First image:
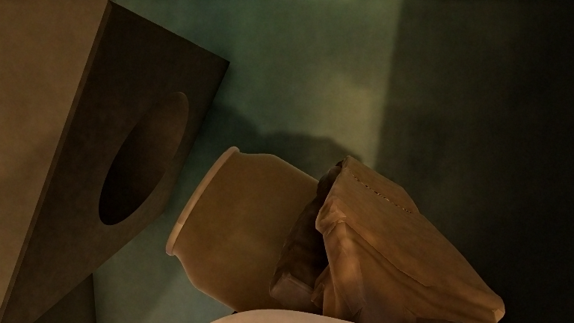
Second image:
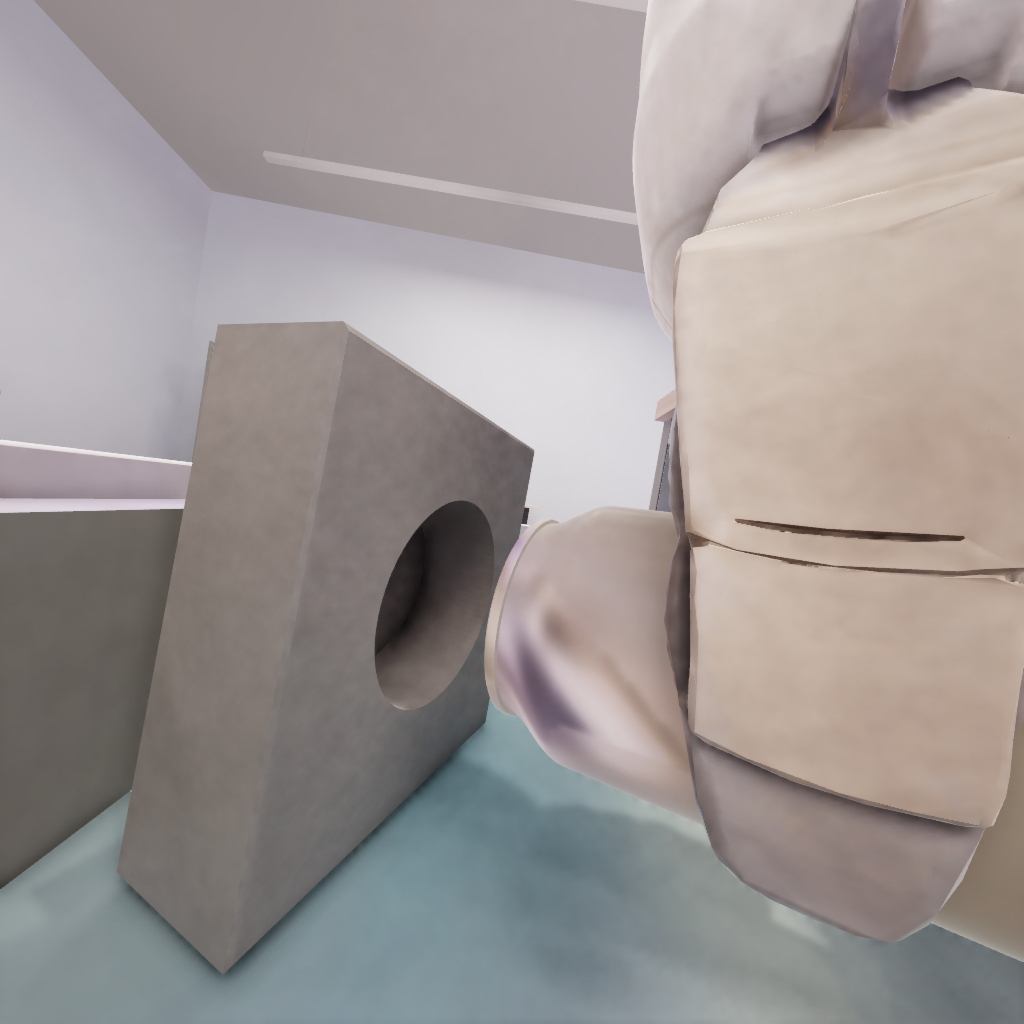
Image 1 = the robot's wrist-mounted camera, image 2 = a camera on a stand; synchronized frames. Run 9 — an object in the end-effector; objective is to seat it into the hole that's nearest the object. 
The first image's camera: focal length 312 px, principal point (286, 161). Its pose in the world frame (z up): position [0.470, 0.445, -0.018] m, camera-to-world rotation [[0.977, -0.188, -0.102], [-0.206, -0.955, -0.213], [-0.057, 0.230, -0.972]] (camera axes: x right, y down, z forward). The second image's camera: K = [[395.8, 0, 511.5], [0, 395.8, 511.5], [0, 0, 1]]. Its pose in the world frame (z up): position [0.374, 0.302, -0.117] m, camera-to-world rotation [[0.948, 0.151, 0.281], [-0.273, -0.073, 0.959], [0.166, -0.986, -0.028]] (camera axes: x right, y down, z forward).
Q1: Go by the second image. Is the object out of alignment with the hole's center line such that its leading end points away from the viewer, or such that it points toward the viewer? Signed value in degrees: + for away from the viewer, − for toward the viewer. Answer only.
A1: 4

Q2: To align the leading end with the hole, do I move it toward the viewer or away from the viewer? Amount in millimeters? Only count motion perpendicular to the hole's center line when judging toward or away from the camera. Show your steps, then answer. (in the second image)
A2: The second image: leading end at (531, 611), hole at (448, 601)
The first image: leading end at (202, 197), hole at (150, 158)
Let g be the gap along the axis, d the offset away from the second image's camera, and s the offset downward in the second image
s ≈ -4.0 mm
In the second image it looks 23.6 mm out along the axis: 0.88 g + 0.47 d + 0.01 s = 23.6
In the first image it looks 5.4 mm across the axis (down is positive): -0.99 d - 0.12 s = 5.4
Solving: g = 29.5 mm, d = -5.0 mm
Answer: away, 5.0 mm

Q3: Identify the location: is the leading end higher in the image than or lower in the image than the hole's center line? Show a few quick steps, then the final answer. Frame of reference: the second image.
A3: Leading end at (531, 611), hole at (448, 601)
Gap along the axis ≈ 29.5 mm
Pushed straight in, it lands at (444, 587)
Its miss has a component of 12.9 px toward the top of the picture
Scale that way ≈ 3.21 px/mm
Offset = 12.9 / 3.21 = 4.0 mm
Answer: higher
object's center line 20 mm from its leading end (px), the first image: (240, 219)
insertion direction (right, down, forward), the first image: [-0.89, -0.45, -0.05]
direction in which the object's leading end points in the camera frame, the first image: [-0.86, -0.51, -0.03]
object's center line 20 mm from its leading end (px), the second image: (599, 628)
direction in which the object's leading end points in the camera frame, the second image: [-0.89, -0.12, 0.44]
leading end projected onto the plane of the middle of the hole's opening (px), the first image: (142, 167)

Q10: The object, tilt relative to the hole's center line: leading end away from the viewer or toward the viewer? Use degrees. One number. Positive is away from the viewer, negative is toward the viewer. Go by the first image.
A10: 1
